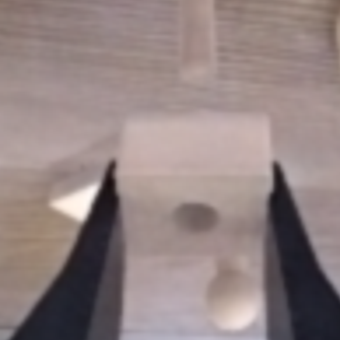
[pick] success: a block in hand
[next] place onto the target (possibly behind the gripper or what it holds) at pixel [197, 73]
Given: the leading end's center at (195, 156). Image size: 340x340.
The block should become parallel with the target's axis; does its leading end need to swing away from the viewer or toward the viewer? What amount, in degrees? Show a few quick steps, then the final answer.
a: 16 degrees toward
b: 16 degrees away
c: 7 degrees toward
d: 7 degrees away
If it were straight, the block would be seen about 58° from end-on
It's seen about 51° from end-on
Its tail end leans 58 - 51 = 7° toward the viewer, so its leading end points away from the viewer
=> c
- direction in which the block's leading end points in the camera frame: [-0.02, -0.64, 0.77]
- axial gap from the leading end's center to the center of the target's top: 20.5 mm
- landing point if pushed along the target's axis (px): (194, 80)
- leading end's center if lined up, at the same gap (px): (198, 149)
